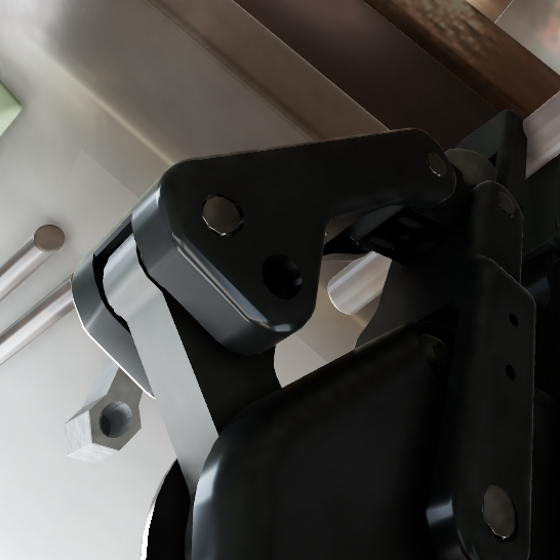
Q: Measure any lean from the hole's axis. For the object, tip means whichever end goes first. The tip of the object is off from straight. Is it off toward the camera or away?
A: toward
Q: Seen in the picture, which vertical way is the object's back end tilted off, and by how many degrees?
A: Up, 9°
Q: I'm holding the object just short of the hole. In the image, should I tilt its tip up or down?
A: Up
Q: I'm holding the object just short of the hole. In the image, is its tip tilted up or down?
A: Down
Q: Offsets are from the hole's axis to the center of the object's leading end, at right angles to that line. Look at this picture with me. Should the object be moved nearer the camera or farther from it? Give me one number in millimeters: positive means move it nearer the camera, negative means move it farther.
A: +7.9 mm
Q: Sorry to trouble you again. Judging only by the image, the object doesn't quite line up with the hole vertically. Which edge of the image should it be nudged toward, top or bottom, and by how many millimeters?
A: Bottom, 1.0 mm
